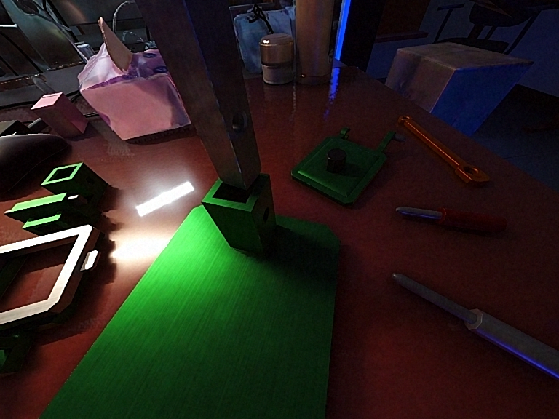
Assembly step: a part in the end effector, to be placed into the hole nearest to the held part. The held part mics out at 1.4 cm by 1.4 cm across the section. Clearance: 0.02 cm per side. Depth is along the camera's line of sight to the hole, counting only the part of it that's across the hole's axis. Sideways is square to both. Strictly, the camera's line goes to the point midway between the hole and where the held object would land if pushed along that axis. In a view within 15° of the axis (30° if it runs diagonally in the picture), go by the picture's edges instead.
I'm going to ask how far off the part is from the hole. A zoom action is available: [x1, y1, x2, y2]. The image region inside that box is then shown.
[140, 60, 330, 250]
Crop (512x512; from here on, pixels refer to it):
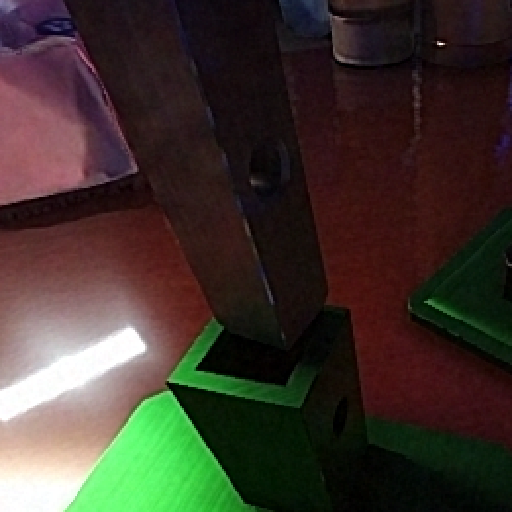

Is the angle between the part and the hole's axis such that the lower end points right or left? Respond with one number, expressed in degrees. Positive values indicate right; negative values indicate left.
+1

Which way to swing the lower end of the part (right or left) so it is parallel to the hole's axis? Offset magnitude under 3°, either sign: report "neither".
neither

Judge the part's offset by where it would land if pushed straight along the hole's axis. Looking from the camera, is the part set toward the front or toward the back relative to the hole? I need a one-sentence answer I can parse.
It is set toward the back.

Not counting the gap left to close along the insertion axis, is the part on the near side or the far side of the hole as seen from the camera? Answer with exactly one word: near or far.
far

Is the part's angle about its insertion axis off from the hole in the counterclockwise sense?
No.

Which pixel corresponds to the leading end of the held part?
(278, 319)

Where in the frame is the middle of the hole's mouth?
(262, 343)

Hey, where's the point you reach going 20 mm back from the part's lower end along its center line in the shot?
(242, 213)

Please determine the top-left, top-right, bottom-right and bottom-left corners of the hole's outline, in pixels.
(241, 306), (320, 319), (286, 385), (199, 368)

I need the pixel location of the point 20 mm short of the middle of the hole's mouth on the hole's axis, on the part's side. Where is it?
(224, 239)

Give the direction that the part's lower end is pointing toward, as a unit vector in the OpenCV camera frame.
[0.08, 0.60, 0.80]

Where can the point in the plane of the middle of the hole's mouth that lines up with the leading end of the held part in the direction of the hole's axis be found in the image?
(279, 324)
